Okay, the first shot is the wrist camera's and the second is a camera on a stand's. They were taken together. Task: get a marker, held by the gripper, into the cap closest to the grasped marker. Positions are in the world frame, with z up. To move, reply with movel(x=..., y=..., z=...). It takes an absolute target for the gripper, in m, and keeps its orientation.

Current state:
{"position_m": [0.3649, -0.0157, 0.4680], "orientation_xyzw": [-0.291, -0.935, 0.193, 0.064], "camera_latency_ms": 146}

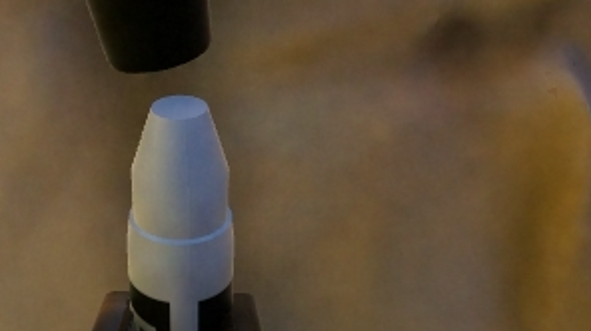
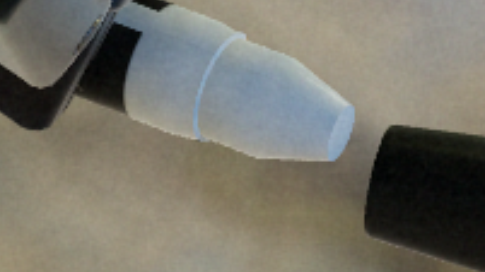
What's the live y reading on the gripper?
-0.0157
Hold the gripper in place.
movel(x=0.3649, y=-0.0157, z=0.4680)
